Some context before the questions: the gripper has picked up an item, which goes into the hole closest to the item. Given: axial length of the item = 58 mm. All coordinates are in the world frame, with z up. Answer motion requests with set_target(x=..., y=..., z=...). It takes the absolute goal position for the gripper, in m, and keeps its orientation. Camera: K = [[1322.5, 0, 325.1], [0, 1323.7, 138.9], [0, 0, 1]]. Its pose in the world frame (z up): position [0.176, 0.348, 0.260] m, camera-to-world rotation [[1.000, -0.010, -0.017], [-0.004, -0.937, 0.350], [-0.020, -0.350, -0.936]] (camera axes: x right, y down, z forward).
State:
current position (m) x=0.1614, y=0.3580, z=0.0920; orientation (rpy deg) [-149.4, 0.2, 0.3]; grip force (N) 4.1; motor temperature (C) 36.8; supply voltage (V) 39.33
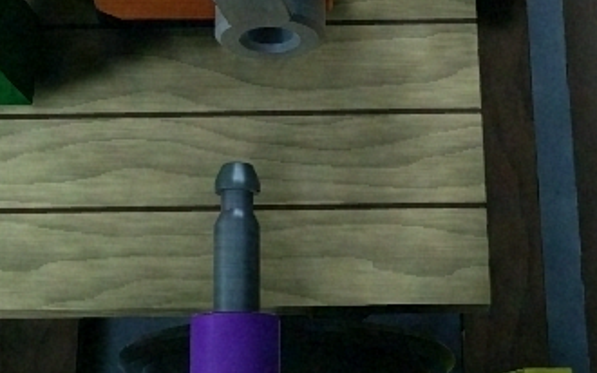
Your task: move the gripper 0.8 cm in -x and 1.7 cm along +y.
set_target(x=0.1534, y=0.3750, z=0.0920)
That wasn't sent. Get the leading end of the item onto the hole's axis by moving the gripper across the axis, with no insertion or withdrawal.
set_target(x=0.1655, y=0.3580, z=0.0914)
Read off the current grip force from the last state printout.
4.1 N
